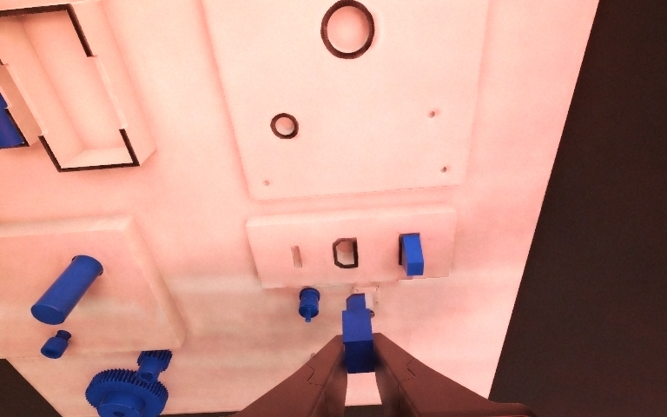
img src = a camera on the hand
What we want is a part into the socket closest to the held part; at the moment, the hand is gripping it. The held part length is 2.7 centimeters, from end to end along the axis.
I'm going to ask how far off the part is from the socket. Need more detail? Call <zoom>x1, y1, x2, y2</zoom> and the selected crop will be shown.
<zoom>210, 170, 440, 400</zoom>
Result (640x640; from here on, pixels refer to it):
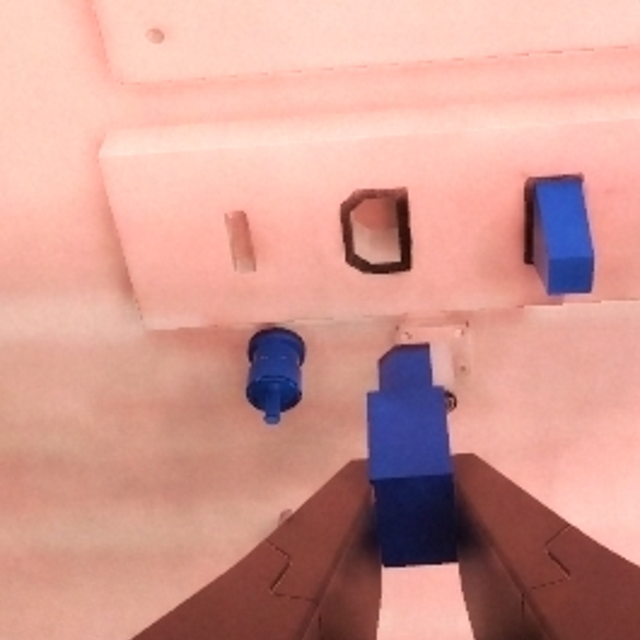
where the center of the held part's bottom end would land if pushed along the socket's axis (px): (394, 208)
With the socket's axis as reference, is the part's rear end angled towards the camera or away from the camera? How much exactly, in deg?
towards, 1.3 deg
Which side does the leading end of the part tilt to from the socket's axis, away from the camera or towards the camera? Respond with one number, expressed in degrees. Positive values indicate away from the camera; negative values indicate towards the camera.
1.3
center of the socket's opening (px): (375, 232)
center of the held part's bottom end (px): (406, 381)
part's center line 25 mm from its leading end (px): (415, 511)
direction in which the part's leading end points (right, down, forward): [0.00, -0.54, 0.84]
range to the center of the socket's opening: 21.4 cm
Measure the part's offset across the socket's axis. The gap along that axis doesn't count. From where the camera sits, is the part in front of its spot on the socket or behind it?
in front
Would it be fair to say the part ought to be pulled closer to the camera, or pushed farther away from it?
pushed
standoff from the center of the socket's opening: 45.6 mm
